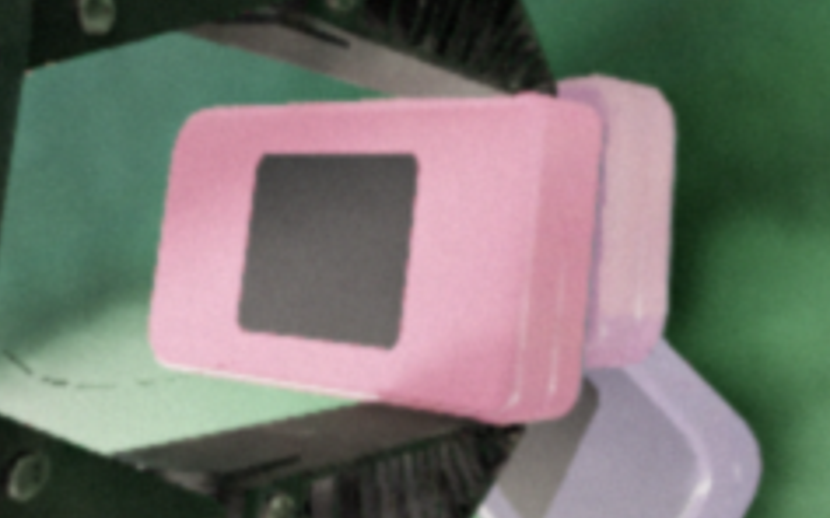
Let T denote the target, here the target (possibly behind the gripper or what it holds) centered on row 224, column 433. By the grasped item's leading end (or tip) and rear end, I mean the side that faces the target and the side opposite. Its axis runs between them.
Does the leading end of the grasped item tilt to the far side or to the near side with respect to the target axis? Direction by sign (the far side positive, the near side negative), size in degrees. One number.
7
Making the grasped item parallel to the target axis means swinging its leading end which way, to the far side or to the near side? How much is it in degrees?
7° to the near side
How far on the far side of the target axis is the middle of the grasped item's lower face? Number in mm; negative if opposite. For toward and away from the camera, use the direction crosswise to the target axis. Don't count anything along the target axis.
-2.8
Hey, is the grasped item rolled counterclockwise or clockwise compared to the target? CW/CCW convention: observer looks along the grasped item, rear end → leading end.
Clockwise
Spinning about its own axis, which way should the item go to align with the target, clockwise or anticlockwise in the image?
It should go anticlockwise.
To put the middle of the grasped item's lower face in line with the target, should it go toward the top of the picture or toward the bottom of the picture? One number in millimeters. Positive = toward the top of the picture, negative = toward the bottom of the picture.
5.5
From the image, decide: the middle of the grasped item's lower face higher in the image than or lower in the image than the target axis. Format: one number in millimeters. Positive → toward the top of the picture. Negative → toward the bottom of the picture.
-5.5
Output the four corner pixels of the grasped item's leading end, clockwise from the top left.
(254, 125), (612, 113), (585, 414), (223, 359)
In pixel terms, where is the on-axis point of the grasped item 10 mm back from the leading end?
(350, 247)
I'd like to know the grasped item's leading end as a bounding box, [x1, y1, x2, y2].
[223, 113, 612, 414]
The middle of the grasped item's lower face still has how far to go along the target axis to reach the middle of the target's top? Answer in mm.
8.7 mm
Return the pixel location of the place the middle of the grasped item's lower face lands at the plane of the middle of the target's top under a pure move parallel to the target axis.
(437, 252)
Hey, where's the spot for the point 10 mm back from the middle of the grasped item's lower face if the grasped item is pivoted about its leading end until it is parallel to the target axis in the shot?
(346, 246)
